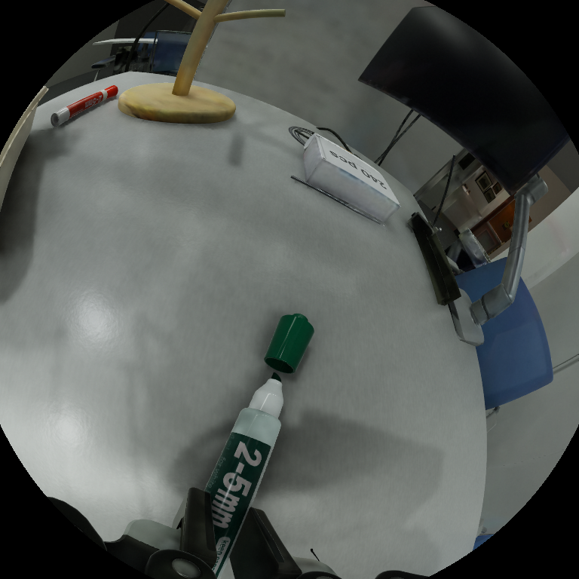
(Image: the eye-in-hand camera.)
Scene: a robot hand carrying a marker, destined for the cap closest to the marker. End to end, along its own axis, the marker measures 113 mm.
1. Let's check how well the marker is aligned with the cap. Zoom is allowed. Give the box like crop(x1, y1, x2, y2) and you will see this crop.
crop(230, 330, 340, 440)
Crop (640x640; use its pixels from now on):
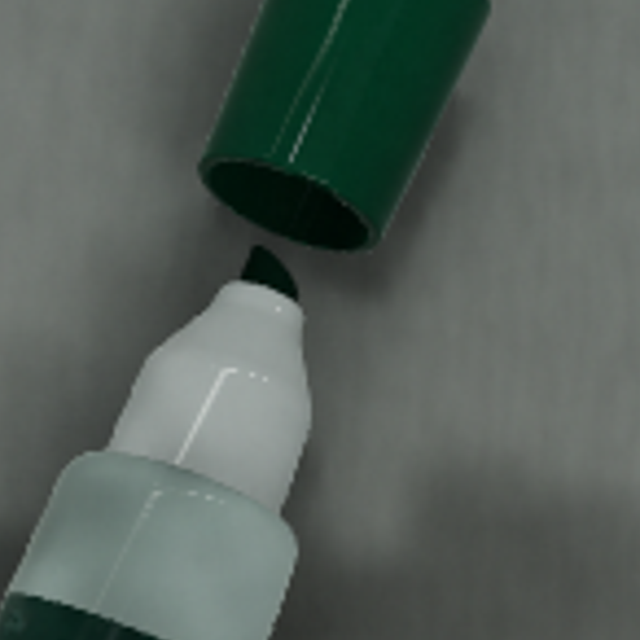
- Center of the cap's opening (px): x=287, y=207

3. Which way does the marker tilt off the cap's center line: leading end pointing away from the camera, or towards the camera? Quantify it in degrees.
Away, 9 deg

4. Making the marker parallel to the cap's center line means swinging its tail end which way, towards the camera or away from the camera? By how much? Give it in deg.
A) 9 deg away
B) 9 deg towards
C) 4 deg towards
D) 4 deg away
A
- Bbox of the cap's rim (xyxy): [207, 161, 367, 249]
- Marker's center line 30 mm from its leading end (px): x=130, y=598
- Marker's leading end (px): x=269, y=251

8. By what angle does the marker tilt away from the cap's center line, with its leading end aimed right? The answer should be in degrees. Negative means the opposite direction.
-3

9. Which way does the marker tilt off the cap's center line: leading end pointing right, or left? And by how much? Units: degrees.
Left, 3 deg
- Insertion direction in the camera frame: [0.36, -0.69, 0.63]
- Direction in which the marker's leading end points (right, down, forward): [0.28, -0.60, 0.75]
